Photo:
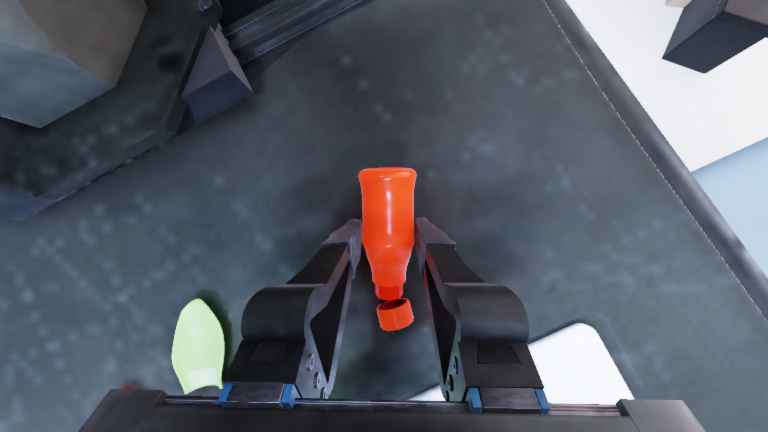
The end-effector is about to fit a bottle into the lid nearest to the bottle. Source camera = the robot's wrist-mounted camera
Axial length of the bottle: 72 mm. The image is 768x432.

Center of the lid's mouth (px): (392, 304)
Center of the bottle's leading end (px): (389, 293)
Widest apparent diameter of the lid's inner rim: 29 px
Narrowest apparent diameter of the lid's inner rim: 8 px
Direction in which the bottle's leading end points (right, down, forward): [0.02, 0.97, 0.22]
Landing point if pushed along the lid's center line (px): (392, 307)
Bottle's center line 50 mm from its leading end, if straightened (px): (367, 210)
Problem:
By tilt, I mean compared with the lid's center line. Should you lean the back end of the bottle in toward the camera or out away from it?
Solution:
away
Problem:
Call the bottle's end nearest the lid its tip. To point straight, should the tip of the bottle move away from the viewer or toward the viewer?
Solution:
toward
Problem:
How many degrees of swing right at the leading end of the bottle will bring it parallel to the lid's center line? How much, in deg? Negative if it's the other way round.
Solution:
12
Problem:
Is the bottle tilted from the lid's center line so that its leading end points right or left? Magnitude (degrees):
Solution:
Left, 12°
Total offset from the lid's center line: 5.7 mm
